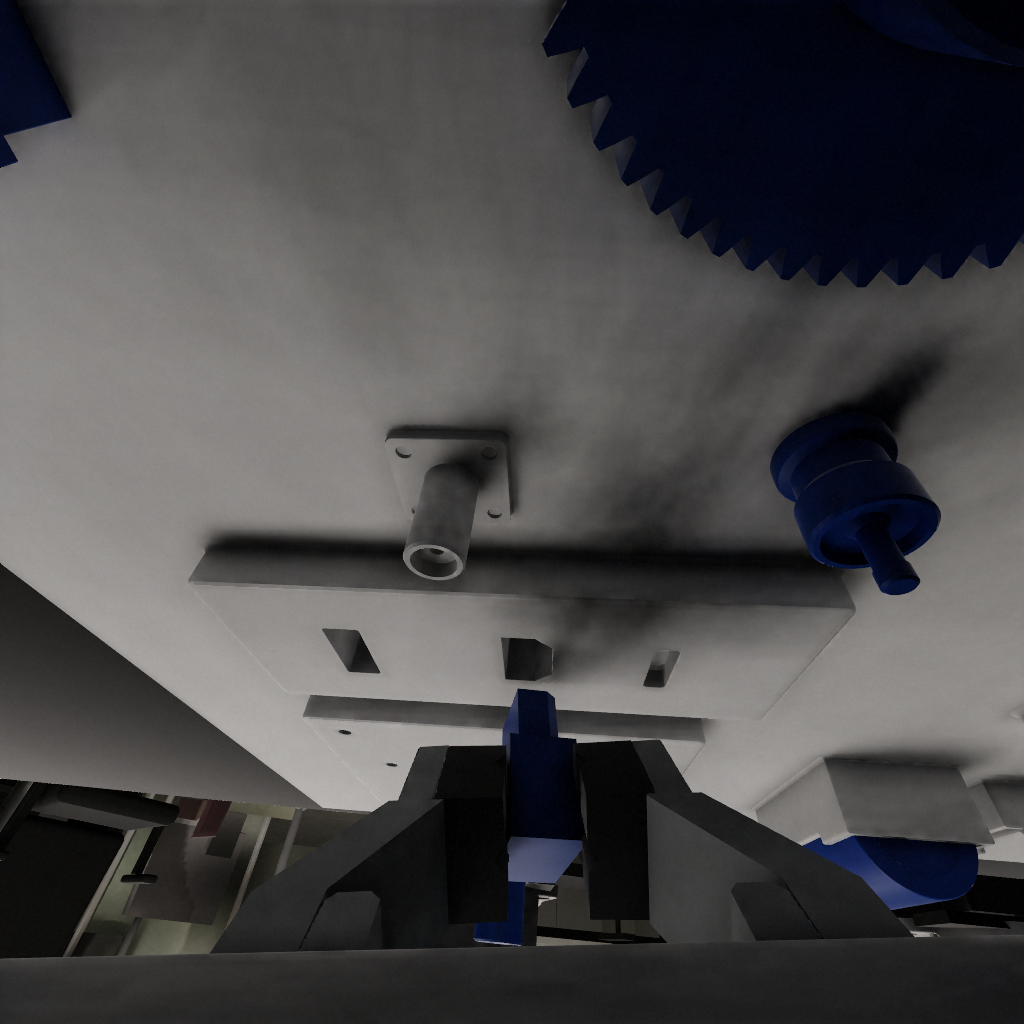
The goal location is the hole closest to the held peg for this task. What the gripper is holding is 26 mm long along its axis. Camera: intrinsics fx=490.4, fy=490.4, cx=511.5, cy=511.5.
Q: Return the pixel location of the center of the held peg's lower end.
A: (528, 712)
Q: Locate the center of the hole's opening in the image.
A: (527, 661)
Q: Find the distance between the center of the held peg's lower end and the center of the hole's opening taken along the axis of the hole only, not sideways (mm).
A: 7.5 mm
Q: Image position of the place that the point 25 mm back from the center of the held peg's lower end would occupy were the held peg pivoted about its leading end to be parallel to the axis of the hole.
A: (521, 857)
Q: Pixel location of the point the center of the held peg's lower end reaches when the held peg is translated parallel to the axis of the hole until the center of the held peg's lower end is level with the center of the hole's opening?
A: (530, 677)
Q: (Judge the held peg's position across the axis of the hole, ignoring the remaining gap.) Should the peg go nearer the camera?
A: Yes
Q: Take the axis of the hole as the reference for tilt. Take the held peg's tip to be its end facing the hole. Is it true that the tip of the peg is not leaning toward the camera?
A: Yes
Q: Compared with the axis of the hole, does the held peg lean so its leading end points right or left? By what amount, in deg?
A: Left, 5 deg
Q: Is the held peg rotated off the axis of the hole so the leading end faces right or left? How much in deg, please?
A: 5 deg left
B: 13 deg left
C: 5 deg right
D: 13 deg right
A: A
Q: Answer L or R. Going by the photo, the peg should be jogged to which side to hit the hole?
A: L
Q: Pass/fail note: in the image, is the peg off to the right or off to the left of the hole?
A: Off to the right
